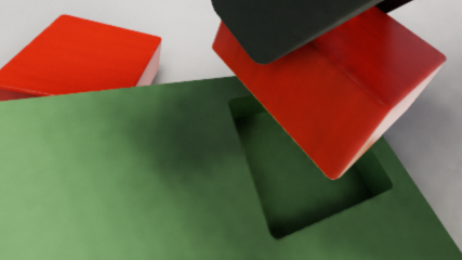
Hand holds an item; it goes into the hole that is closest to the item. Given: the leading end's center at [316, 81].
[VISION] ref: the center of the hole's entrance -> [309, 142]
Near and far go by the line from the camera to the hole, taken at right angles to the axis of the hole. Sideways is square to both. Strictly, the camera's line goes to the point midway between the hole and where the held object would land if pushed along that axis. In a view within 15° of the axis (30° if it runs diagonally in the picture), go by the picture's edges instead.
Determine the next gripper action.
Swing the item's upper end 8 degrees toward the viewer, pivoting on its leading end. Roll it 20 degrees clockwise, as seen from its upper end. Shift the item 5.3 mm to the right and 5.2 mm away from the viewer. Then push it straight in.
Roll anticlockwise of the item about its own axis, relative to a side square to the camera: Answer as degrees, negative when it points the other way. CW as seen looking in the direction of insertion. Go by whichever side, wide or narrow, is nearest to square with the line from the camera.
-21
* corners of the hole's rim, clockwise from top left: [226, 99], [330, 83], [395, 187], [272, 242]
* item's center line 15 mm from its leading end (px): [351, 21]
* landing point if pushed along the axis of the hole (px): [282, 146]
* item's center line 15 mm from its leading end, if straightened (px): [346, 24]
